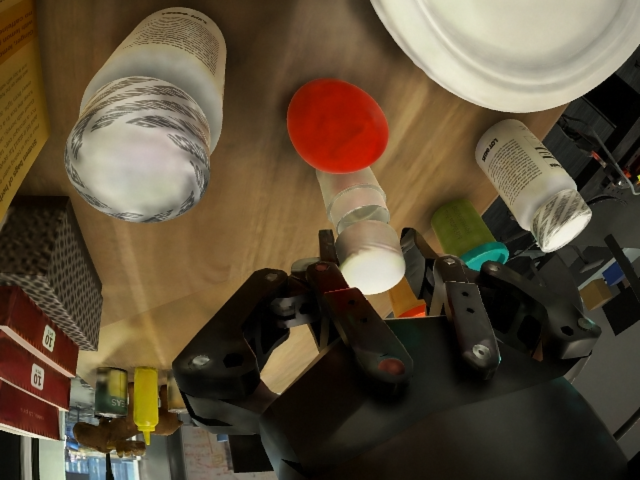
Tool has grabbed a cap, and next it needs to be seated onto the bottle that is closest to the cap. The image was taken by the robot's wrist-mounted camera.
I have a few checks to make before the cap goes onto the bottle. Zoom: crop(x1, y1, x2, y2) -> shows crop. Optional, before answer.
crop(290, 190, 400, 300)
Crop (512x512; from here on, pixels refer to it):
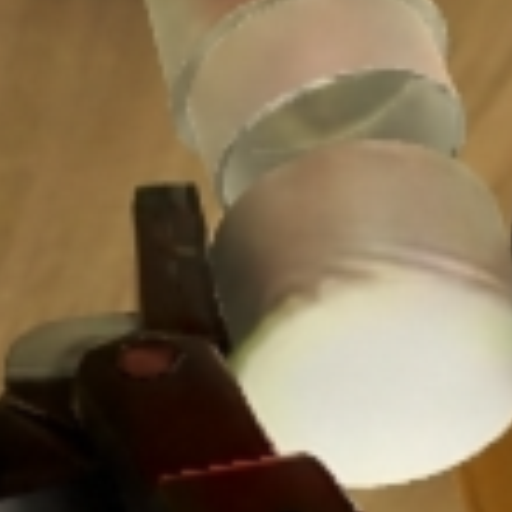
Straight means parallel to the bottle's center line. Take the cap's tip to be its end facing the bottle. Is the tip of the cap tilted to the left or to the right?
The tip is tilted to the right.
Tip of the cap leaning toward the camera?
No
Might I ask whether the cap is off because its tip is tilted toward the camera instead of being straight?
No
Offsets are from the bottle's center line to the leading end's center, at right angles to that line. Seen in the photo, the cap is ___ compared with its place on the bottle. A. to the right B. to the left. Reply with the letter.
B
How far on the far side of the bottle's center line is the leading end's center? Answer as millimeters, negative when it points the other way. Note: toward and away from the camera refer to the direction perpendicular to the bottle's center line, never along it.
3
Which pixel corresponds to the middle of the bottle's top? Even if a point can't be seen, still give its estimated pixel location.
(342, 161)
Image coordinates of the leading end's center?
(356, 256)
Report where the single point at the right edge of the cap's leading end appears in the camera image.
(502, 213)
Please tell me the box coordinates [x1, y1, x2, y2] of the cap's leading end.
[207, 140, 502, 359]
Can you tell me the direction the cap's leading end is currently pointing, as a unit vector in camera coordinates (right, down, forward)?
[-0.06, -0.68, 0.73]
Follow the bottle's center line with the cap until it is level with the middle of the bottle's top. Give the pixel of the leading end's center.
(330, 182)
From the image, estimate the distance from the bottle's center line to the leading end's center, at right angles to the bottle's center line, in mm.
4
